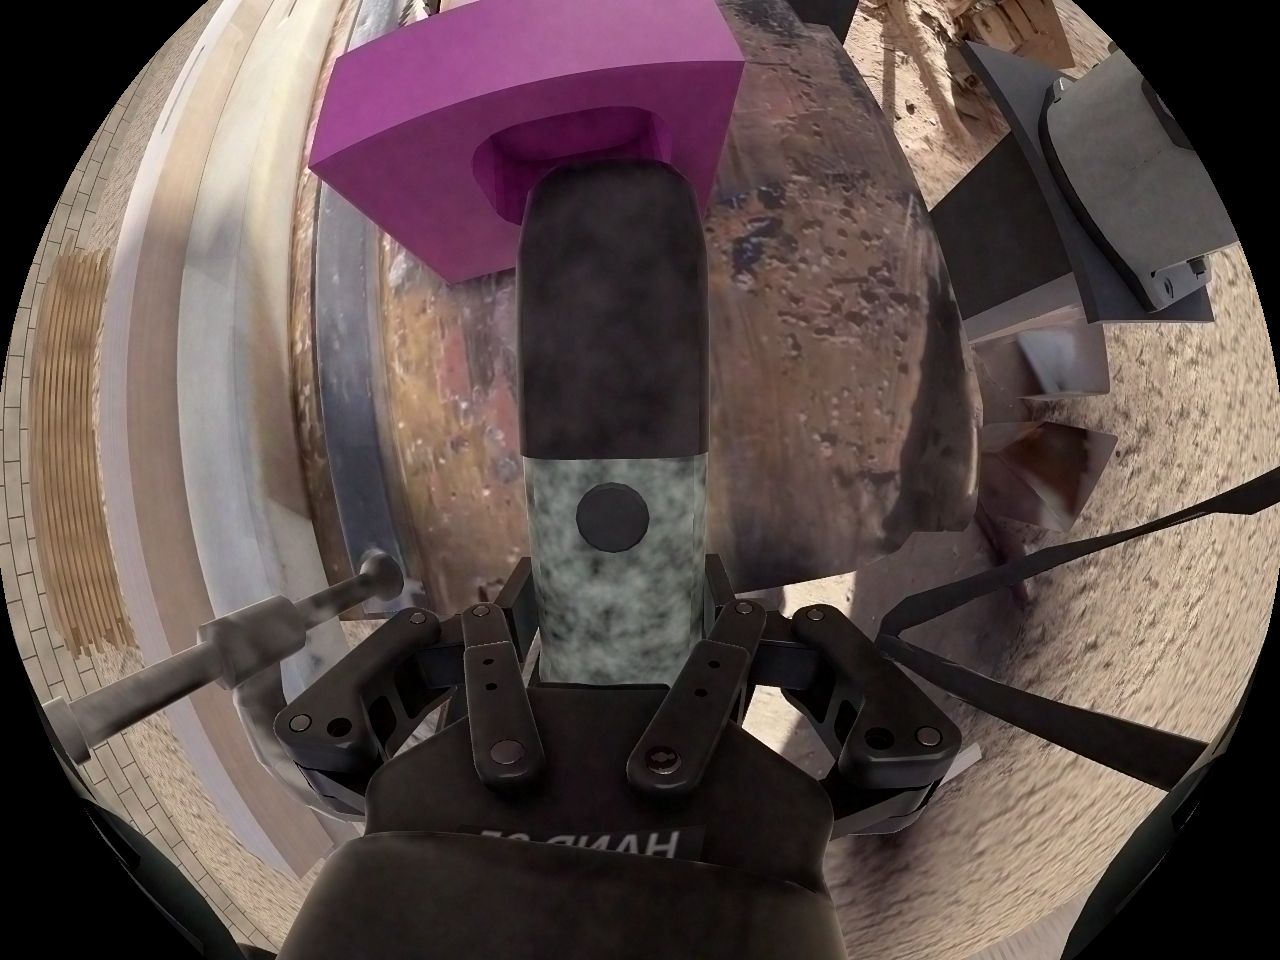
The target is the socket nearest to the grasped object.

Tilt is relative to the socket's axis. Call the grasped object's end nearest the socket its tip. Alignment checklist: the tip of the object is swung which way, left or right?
right

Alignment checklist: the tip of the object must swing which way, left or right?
left

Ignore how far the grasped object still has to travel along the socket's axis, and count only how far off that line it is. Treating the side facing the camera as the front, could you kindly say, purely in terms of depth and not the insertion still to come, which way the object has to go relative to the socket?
Toward the front

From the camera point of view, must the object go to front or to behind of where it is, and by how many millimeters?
To front, 3.2 mm

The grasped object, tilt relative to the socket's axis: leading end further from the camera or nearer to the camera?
nearer

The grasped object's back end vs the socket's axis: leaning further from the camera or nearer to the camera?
further

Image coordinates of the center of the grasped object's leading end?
(613, 187)

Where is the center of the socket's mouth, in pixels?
(576, 174)

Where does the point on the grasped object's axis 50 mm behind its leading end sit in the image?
(614, 331)

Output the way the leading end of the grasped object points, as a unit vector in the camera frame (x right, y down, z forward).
[-0.01, -0.98, -0.22]

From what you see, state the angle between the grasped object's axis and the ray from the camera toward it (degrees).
65°

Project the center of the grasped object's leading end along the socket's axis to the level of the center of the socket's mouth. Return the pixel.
(610, 174)
